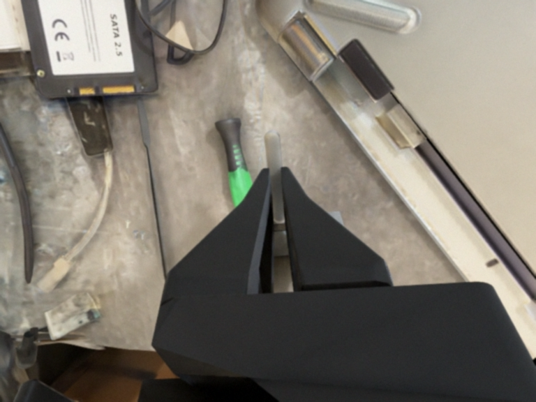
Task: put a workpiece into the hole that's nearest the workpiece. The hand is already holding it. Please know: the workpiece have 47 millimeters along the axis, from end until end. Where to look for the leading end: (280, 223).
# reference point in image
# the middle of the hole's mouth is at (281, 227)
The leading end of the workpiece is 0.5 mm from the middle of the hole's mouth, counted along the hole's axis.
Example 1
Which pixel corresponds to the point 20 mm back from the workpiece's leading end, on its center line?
(276, 188)
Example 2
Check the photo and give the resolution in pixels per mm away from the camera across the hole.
1.4
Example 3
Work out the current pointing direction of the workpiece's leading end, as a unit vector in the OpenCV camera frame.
[0.09, 0.81, 0.58]
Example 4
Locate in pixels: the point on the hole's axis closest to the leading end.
(281, 226)
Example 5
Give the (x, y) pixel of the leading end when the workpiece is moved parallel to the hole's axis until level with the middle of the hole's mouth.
(280, 224)
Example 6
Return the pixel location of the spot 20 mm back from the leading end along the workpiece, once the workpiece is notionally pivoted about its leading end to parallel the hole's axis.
(276, 188)
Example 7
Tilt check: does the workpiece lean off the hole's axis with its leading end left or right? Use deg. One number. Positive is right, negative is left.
-1
